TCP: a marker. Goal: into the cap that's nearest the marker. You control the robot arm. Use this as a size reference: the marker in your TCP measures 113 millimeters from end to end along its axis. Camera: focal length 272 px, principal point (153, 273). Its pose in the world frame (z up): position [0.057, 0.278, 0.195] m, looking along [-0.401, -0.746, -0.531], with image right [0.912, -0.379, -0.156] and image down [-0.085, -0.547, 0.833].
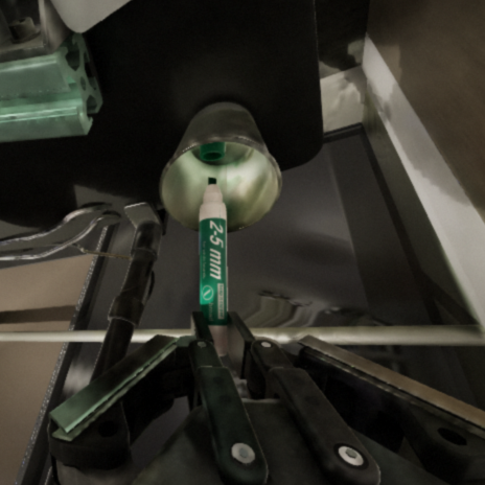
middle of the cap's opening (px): (212, 156)
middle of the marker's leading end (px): (211, 177)
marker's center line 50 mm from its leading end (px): (211, 251)
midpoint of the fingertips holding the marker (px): (212, 325)
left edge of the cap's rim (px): (202, 156)
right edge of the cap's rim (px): (221, 155)
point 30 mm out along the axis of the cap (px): (211, 202)
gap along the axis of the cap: 13.8 mm
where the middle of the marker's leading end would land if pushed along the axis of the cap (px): (211, 156)
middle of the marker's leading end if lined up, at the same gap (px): (211, 177)

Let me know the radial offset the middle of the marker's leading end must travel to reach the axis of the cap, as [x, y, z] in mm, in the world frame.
[0.2, -0.2, -0.1]

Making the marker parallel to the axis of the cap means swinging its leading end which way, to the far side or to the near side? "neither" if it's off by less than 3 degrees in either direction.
near side

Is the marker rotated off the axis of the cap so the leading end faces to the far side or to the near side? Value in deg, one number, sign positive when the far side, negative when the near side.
+9

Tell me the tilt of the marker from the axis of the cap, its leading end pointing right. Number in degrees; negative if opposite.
-1
